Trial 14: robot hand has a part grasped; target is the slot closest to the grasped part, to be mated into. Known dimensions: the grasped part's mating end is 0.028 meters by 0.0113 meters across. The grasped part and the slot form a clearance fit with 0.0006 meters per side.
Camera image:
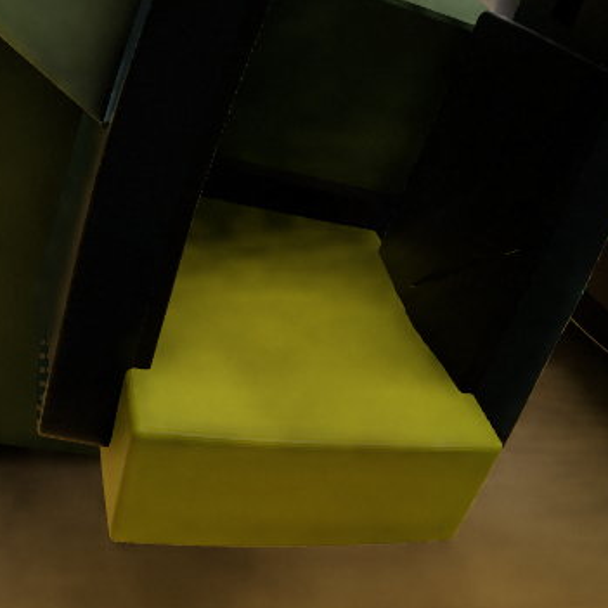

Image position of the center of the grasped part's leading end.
(235, 251)
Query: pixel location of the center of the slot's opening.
(228, 223)
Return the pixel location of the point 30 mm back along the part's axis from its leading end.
(308, 473)
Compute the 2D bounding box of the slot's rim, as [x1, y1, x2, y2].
[80, 142, 373, 289]
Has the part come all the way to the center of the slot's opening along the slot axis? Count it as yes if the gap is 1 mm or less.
No
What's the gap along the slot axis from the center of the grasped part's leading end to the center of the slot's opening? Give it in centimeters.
0.54 cm
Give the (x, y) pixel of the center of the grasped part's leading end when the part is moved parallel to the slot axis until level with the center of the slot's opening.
(227, 220)
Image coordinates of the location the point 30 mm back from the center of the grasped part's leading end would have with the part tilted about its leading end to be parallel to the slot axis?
(306, 491)
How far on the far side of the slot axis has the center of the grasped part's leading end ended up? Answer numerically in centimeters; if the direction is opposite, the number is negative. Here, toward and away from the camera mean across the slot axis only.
-0.04
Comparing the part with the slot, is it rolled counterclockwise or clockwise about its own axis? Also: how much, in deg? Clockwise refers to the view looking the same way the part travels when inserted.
Counterclockwise, 1°
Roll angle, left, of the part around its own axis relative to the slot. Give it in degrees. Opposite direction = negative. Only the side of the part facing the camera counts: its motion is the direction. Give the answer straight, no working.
1
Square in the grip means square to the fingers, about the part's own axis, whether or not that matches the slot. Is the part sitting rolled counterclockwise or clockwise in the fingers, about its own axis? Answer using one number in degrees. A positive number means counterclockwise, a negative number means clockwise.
3
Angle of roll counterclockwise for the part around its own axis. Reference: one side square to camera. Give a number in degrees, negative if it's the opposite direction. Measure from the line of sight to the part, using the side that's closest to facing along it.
-31
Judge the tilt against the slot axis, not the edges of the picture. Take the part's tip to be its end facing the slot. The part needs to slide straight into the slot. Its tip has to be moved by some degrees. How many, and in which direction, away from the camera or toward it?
4 degrees, toward the camera.
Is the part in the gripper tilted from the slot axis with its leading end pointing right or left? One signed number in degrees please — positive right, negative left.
-1
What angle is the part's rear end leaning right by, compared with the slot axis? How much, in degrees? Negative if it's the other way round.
1
